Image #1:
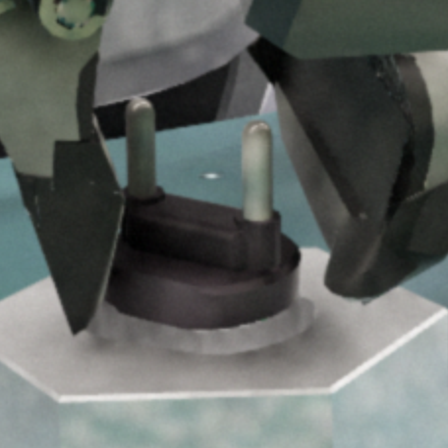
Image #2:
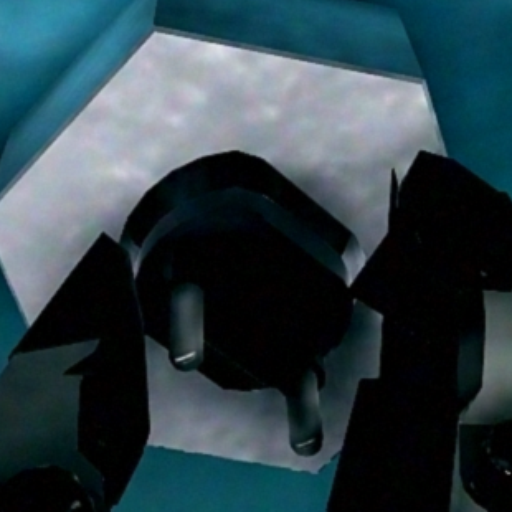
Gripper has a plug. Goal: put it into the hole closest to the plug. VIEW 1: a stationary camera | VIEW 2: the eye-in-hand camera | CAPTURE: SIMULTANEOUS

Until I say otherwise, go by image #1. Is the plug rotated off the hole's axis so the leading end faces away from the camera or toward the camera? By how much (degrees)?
5.1 degrees away
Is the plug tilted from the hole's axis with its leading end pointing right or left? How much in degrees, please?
1.5 degrees left
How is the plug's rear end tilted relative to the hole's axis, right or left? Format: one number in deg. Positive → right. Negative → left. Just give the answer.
1.5
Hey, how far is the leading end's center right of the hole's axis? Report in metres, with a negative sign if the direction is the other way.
0.000
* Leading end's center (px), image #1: (200, 293)
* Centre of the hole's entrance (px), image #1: (199, 315)
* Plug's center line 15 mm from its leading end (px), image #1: (198, 196)
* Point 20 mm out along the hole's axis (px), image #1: (194, 182)
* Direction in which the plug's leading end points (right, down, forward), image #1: [0.01, 0.92, 0.40]
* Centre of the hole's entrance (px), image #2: (240, 266)
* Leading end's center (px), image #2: (242, 277)
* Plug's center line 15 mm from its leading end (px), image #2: (244, 343)
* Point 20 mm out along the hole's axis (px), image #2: (242, 340)
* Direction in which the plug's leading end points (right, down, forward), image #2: [-0.03, -0.45, 0.89]
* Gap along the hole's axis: 0.003 m
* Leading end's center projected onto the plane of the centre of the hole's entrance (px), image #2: (241, 266)
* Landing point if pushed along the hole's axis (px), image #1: (201, 315)
